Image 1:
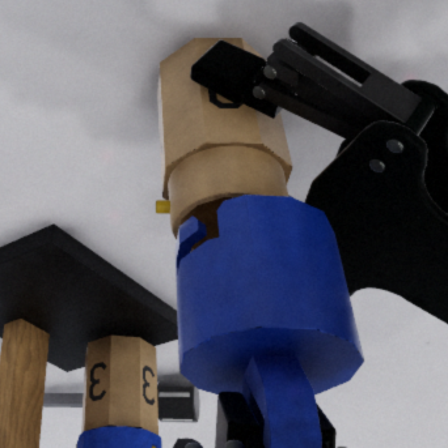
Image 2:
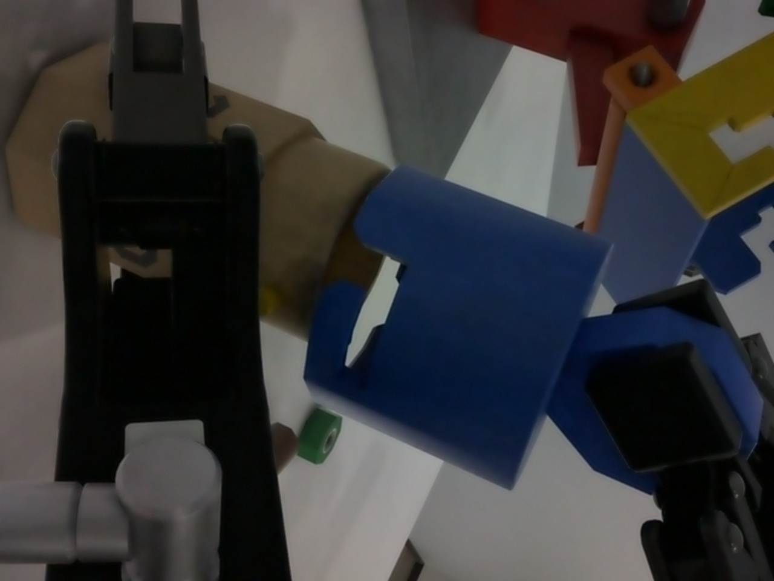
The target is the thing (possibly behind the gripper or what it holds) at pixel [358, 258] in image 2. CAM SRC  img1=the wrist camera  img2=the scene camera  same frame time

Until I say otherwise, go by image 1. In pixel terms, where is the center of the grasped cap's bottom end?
(252, 240)
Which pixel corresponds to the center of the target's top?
(231, 228)
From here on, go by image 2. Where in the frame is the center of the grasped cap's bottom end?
(365, 283)
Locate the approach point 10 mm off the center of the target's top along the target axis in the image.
(403, 277)
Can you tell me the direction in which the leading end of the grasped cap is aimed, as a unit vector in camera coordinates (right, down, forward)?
[-0.90, -0.37, 0.24]
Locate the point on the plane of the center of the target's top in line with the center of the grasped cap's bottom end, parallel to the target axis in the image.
(344, 274)
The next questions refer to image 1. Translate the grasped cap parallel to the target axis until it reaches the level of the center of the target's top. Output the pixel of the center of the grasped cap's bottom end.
(251, 228)
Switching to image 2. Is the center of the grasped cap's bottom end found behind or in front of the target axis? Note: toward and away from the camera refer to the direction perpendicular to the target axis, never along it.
In front
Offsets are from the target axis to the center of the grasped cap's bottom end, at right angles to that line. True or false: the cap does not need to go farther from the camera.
False
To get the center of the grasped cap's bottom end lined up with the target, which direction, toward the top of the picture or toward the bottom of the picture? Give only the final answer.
Up
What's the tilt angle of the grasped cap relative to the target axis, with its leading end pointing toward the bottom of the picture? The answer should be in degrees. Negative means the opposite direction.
+1
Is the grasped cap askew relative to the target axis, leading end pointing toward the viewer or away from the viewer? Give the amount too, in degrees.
Toward, 1°
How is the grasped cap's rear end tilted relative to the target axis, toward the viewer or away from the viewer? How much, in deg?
Away, 1°
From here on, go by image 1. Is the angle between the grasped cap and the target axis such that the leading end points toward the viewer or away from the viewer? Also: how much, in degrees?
0°
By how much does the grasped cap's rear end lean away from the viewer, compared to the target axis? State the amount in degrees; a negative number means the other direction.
0
